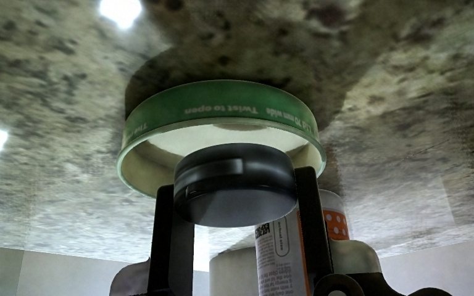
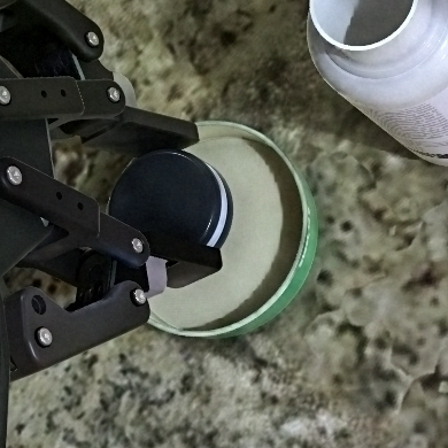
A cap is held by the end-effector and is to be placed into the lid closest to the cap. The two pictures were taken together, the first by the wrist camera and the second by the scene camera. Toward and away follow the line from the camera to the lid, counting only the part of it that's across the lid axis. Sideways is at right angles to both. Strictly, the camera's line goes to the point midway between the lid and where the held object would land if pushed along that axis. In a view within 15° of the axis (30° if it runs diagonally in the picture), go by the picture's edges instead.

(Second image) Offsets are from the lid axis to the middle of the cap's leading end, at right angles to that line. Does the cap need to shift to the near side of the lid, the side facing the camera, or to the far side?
near
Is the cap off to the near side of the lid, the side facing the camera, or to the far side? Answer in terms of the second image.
far
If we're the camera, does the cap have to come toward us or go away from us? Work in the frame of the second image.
toward us
